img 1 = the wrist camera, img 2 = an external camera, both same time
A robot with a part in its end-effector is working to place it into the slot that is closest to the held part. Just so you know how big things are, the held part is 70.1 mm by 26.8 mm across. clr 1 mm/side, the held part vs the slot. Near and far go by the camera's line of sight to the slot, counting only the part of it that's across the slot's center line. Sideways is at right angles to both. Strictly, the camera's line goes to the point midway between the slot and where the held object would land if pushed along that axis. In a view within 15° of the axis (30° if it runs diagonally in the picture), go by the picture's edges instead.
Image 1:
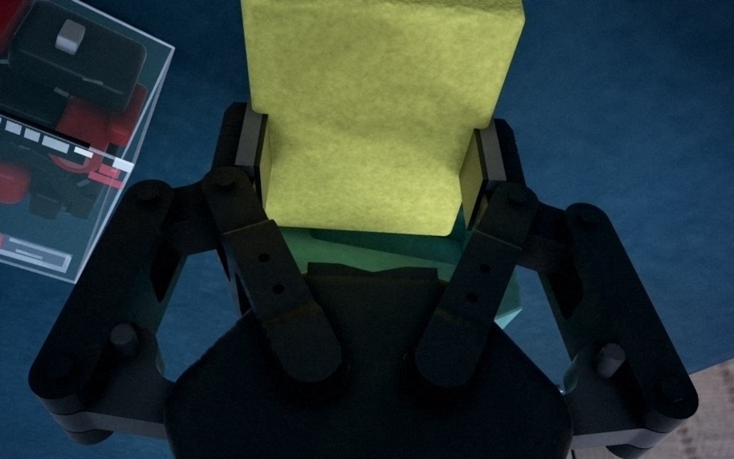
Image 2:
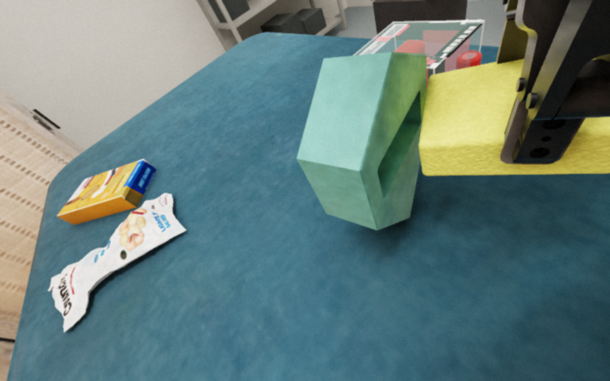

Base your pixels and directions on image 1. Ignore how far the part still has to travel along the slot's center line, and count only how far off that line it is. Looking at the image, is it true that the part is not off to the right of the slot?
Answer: Yes

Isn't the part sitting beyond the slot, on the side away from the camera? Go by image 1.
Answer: No

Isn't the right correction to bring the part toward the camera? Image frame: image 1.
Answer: No

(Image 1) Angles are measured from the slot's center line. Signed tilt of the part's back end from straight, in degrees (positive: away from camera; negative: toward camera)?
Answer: -8°

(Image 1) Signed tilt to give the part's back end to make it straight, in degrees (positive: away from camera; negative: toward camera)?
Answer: +8°

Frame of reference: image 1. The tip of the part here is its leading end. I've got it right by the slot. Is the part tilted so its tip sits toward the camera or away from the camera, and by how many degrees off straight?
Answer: Tip away from the camera, 8°

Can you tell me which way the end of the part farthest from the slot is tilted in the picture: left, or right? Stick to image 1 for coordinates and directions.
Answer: Left

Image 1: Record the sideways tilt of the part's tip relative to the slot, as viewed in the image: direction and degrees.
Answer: Right, 10°
